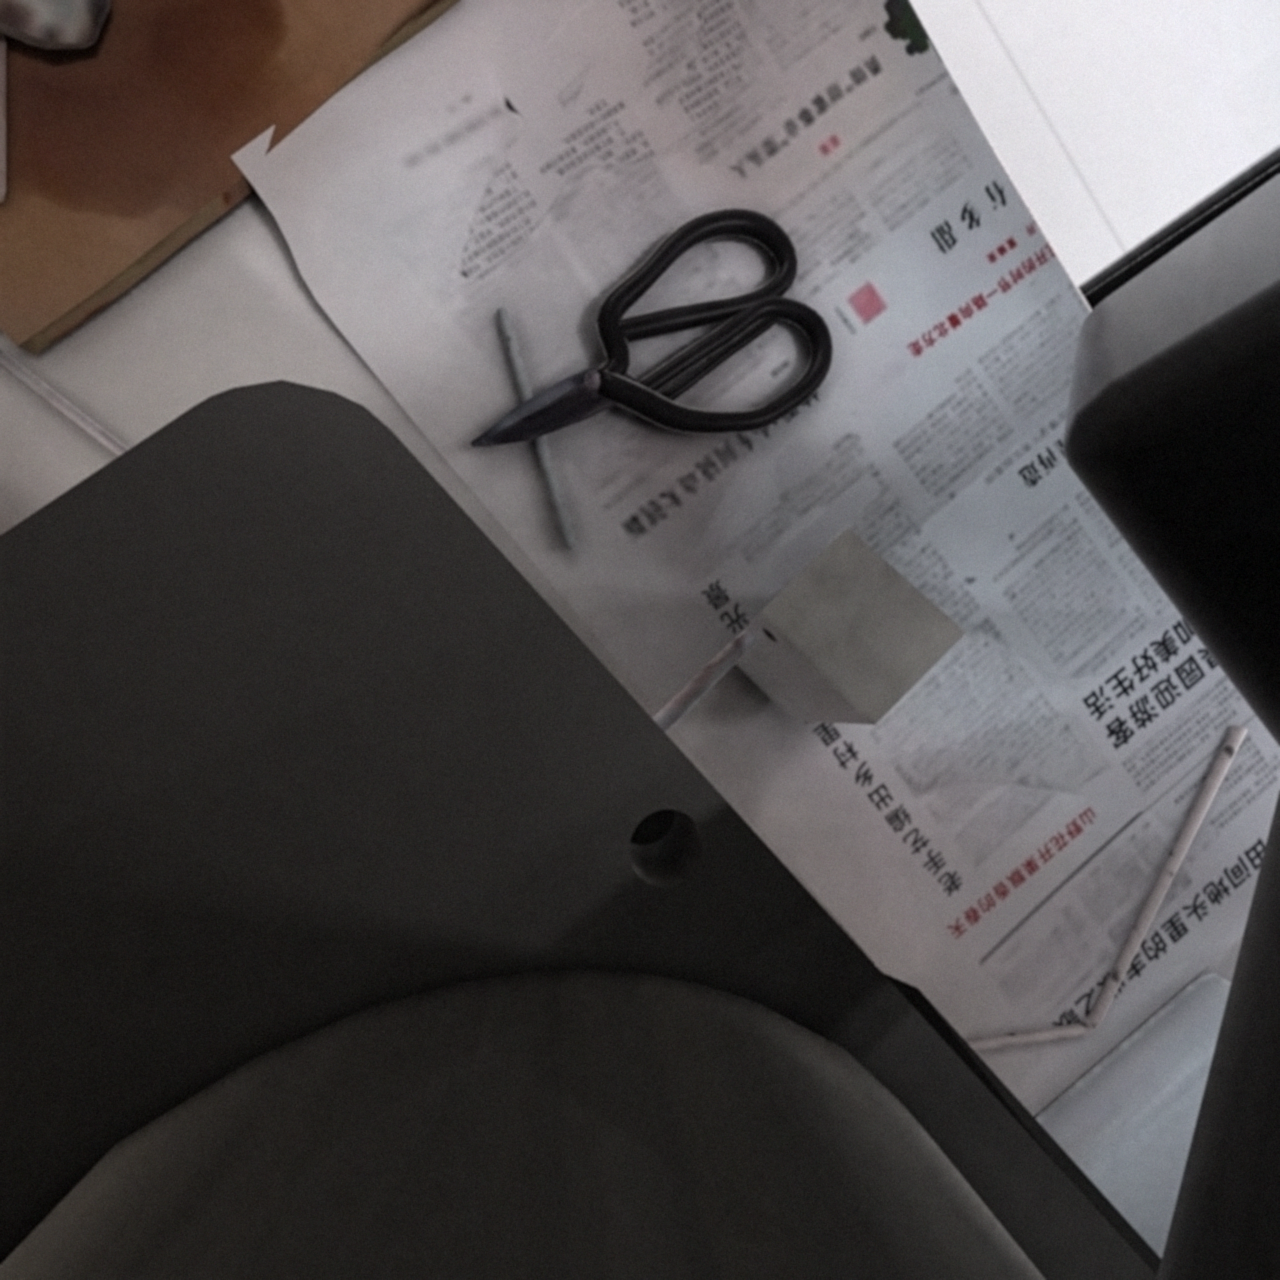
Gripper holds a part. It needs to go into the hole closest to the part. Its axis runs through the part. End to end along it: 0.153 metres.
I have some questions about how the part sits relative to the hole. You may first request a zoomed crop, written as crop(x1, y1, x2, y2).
crop(680, 580, 800, 700)
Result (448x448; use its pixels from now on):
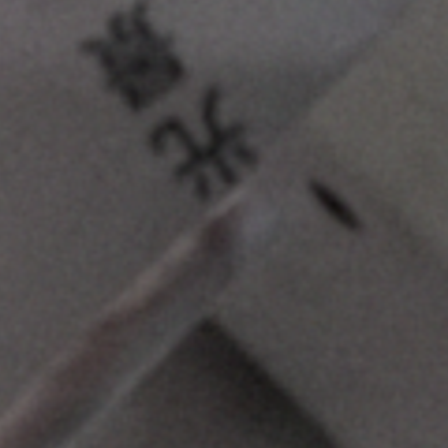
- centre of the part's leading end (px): [261, 213]
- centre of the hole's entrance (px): [334, 206]
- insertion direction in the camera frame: [0.72, -0.69, 0.06]
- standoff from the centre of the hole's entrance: 5.7 mm
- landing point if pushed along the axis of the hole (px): [316, 160]
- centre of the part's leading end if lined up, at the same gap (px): [281, 258]
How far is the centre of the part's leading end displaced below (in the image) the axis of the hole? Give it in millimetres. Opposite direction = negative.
-3.4
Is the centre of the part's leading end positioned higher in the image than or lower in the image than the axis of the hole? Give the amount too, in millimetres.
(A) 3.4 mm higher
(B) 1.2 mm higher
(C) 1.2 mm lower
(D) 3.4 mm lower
A
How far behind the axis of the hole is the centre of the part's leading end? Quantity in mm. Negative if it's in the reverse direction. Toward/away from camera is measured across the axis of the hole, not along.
-5.9
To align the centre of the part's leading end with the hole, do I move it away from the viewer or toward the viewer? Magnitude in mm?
5.9 mm away
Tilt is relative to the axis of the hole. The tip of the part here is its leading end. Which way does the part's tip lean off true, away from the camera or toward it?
Away
